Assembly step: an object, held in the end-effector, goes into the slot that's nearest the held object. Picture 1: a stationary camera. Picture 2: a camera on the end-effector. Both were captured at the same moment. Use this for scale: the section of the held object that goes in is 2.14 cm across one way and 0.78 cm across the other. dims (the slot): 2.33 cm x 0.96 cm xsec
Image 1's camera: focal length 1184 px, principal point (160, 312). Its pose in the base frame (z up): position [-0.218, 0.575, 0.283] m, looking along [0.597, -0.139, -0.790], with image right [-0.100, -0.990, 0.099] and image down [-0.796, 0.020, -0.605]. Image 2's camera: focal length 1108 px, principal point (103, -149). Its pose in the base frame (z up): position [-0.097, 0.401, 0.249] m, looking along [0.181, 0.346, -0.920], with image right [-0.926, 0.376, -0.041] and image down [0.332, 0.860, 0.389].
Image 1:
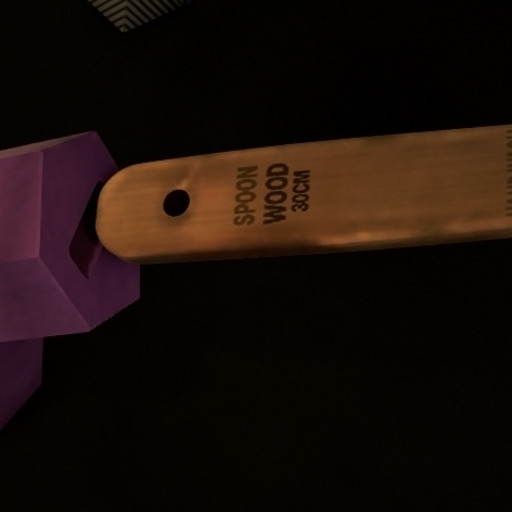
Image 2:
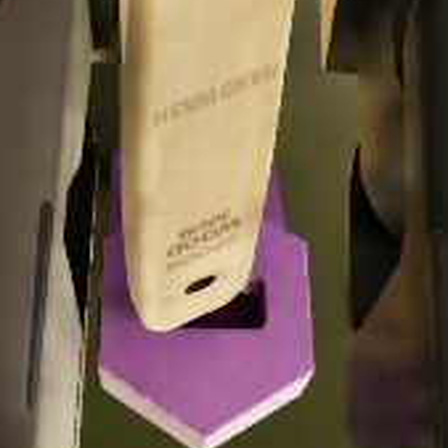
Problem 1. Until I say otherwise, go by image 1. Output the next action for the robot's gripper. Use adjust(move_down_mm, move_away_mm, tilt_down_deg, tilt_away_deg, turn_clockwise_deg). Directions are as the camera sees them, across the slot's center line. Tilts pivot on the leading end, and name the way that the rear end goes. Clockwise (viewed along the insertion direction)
adjust(2.0, -2.1, -3, -2, 25)
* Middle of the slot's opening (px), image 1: (93, 228)
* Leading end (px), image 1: (102, 217)
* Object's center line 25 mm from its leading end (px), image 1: (206, 207)
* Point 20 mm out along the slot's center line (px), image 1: (173, 215)
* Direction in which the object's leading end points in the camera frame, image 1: [-0.89, 0.05, 0.45]
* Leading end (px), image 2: (188, 300)
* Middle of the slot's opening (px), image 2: (204, 301)
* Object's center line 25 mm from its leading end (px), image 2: (192, 255)
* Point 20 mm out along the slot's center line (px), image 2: (208, 274)
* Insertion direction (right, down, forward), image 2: [0.04, 0.57, 0.82]
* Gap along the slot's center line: 1.3 mm
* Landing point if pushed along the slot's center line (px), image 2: (188, 302)
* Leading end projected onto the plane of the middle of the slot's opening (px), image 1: (97, 218)
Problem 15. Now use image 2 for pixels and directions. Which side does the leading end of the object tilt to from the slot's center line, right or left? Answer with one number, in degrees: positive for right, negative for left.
-1
